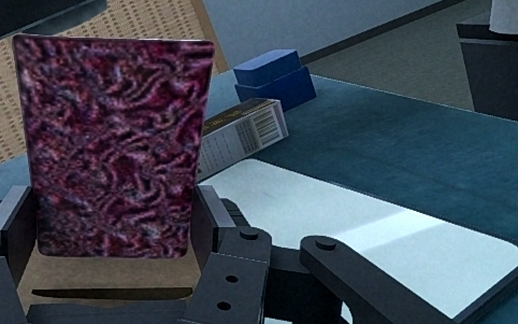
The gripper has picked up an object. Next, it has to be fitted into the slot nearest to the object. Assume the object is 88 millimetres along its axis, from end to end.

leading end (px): [113, 257]
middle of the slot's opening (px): [112, 294]
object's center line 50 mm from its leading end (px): [114, 149]
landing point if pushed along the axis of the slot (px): [113, 278]
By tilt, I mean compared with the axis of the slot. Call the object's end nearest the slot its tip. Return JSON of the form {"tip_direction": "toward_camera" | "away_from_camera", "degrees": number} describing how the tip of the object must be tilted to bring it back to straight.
{"tip_direction": "toward_camera", "degrees": 8}
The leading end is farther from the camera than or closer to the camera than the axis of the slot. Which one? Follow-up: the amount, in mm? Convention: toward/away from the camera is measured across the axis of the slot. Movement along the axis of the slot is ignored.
farther, 8.7 mm
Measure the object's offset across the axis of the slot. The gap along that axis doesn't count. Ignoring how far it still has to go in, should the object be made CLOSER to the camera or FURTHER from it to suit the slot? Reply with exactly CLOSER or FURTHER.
CLOSER
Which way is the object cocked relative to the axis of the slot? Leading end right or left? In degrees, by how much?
0°
